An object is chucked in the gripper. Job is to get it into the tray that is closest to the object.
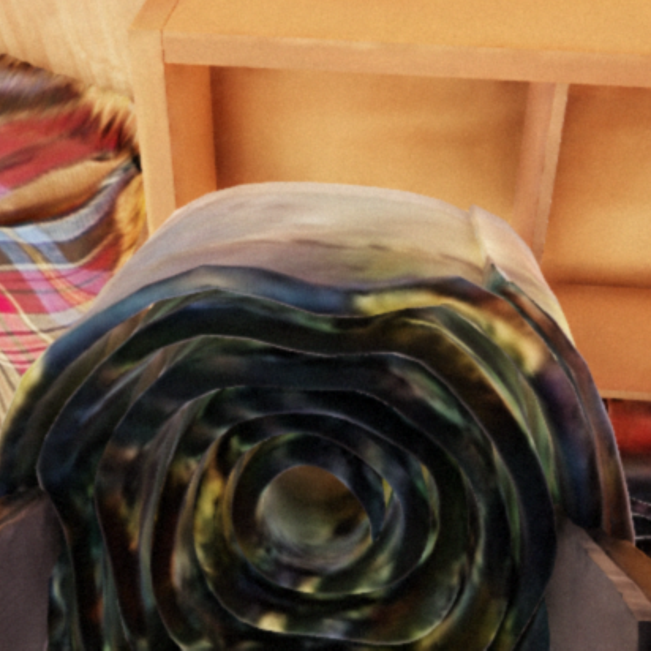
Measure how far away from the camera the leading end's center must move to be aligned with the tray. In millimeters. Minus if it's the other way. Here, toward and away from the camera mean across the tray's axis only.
0.3
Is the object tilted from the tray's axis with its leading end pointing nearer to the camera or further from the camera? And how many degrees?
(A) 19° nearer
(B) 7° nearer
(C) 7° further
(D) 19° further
D
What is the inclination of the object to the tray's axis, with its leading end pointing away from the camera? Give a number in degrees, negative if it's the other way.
19
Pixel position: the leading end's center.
(335, 390)
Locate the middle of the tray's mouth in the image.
(353, 237)
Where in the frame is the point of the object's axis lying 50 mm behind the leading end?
(315, 528)
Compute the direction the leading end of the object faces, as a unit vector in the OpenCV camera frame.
[0.05, -0.28, 0.96]
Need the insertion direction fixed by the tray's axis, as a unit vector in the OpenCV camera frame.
[0.08, -0.58, 0.81]
